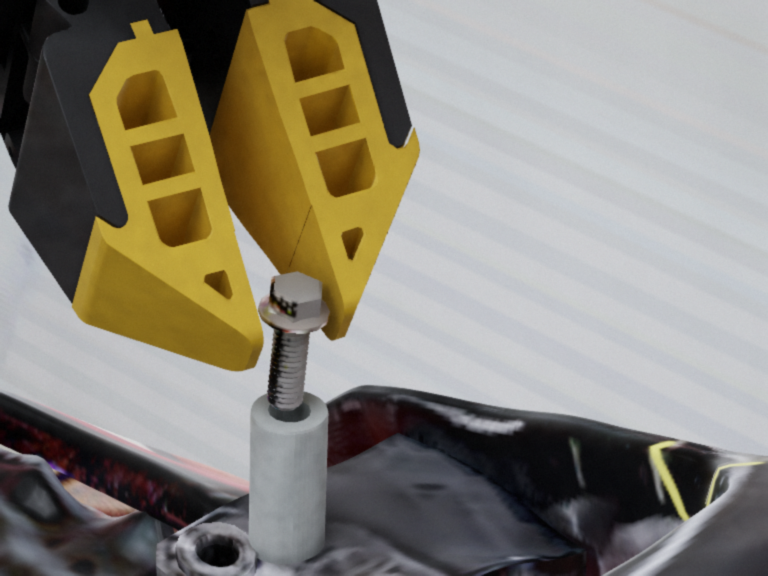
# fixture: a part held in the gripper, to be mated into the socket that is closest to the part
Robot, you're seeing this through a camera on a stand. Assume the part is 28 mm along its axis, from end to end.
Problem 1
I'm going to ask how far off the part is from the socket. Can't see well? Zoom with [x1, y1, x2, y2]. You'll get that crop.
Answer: [200, 280, 380, 460]
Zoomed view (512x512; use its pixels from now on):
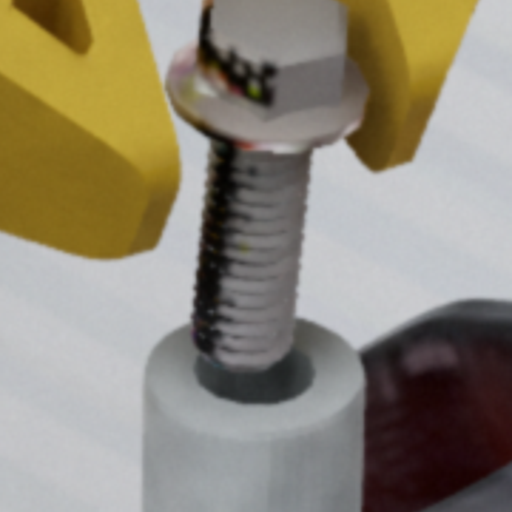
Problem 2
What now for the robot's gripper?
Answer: Tilt the part's top 3.1° left, pivoting on its bottom. Shift the part 1.0 mm right. Then slide it straight in.
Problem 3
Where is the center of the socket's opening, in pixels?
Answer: [254, 371]
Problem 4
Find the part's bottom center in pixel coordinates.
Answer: [240, 349]
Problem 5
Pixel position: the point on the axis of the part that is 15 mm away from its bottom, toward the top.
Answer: [256, 169]
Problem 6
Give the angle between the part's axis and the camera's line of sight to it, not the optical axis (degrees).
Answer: 54.9
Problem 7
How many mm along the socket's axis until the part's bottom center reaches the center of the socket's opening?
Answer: 2.0 mm
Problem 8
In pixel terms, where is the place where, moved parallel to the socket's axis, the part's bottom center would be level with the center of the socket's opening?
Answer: [239, 373]
